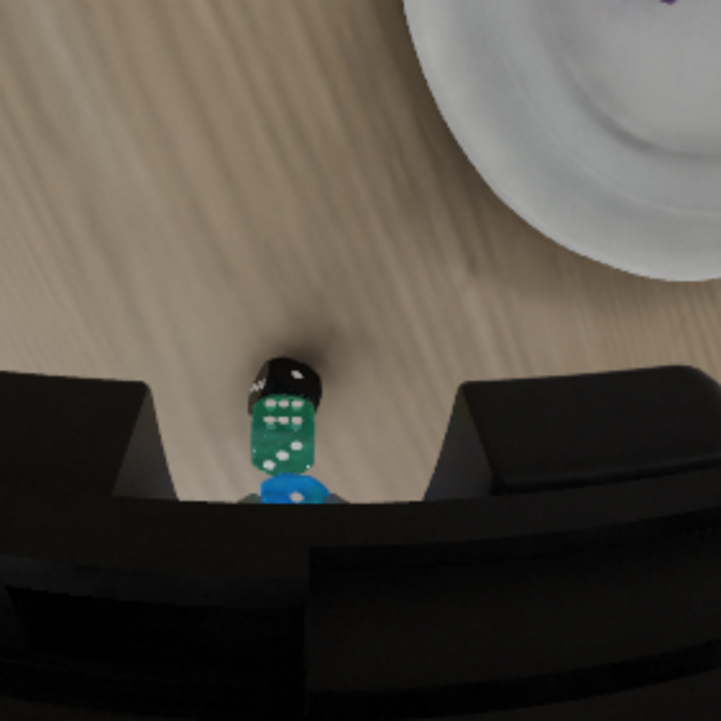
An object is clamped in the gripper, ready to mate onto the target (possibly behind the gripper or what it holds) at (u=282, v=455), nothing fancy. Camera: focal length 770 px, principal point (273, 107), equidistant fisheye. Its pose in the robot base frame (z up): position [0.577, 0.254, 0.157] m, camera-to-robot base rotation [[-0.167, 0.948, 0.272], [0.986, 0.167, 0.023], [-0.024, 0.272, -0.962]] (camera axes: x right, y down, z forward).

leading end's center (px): (291, 492)
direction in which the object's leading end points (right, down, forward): [0.02, -0.37, 0.93]
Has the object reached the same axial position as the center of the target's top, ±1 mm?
no
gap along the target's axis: 9.1 mm
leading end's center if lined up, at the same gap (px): (282, 483)
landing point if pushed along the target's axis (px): (291, 464)
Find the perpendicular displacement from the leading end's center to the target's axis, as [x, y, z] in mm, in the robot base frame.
[-2.2, -2.3, 0.0]
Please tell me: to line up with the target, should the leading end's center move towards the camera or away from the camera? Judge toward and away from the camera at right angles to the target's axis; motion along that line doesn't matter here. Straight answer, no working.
towards
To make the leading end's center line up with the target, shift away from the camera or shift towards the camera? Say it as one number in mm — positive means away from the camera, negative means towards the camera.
-2.6
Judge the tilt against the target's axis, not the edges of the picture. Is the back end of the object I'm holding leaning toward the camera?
No.
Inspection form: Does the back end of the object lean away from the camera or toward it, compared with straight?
The back end leans 6° away from the camera.
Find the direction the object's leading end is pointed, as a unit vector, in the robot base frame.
[-0.10, -0.02, -1.00]
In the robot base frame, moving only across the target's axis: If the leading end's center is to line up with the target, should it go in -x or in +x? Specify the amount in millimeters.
2.2 mm -x
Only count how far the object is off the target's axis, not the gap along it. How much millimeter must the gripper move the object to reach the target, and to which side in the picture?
1.9 mm to the left
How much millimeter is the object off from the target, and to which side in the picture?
1.9 mm to the right
